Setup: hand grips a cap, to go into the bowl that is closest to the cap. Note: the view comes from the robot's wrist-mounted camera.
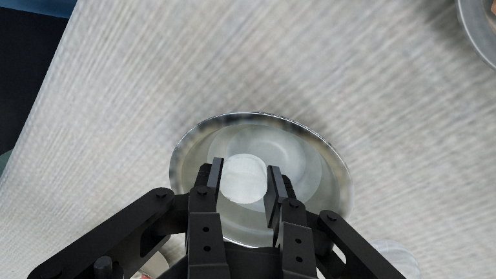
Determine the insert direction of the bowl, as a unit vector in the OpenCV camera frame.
[0.20, -0.50, 0.84]

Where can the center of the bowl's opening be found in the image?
(255, 197)

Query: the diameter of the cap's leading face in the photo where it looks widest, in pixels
45 px

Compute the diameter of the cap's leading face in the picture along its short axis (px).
33 px

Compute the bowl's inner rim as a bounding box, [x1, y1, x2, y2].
[177, 122, 343, 251]

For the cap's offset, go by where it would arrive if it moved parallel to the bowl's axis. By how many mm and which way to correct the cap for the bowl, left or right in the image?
13 mm right

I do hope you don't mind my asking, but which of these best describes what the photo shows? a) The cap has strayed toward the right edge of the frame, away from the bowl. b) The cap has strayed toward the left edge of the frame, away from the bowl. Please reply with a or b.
b

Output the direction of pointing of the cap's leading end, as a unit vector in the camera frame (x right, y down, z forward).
[0.03, -0.60, 0.80]

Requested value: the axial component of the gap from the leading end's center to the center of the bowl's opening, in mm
3 mm

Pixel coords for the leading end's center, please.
(244, 171)

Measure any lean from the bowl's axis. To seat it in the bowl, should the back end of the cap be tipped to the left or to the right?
left

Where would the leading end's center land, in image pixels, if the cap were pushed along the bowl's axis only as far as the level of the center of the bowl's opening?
(245, 168)

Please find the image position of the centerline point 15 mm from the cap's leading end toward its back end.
(243, 187)

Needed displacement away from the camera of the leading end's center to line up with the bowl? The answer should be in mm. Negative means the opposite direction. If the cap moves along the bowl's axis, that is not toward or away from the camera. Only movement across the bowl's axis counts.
23

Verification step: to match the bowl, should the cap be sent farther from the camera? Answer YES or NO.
YES

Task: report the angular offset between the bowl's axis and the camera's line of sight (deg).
44°

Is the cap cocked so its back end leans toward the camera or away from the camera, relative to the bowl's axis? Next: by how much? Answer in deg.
Away, 4°

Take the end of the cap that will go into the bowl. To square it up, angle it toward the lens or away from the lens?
Away from the lens
